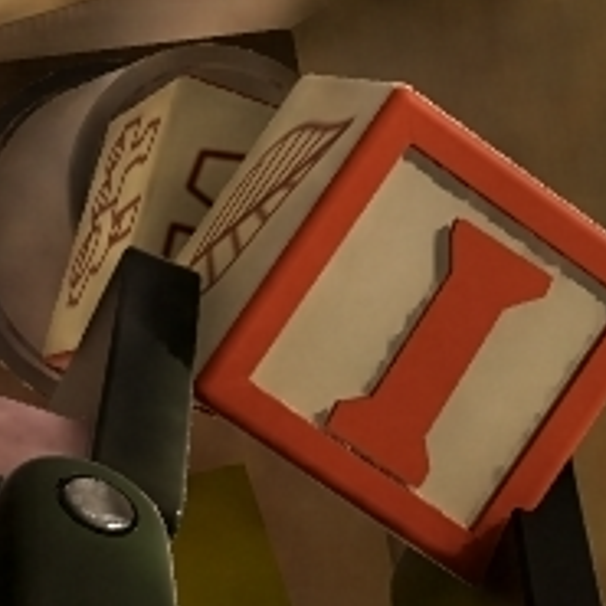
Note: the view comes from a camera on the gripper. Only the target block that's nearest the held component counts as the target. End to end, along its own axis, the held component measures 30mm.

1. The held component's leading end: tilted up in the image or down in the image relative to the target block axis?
Up
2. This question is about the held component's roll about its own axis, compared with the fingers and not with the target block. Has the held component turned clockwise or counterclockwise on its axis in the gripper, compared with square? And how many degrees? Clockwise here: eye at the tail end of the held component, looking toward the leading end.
12 degrees clockwise
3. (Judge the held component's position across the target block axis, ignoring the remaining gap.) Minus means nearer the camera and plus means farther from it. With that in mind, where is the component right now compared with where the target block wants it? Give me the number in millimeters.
-1.7 mm
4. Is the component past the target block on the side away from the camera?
No
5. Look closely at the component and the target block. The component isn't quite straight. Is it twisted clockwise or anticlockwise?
clockwise
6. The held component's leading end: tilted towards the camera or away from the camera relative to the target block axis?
Away
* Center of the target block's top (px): [277, 250]
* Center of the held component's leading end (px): [339, 289]
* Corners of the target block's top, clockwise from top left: [183, 67], [441, 160], [370, 434], [102, 347]
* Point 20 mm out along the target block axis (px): [348, 229]
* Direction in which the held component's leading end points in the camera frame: [-0.18, -0.08, 0.98]
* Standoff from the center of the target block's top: 17.9 mm
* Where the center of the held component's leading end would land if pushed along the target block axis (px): [275, 304]
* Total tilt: 14 degrees
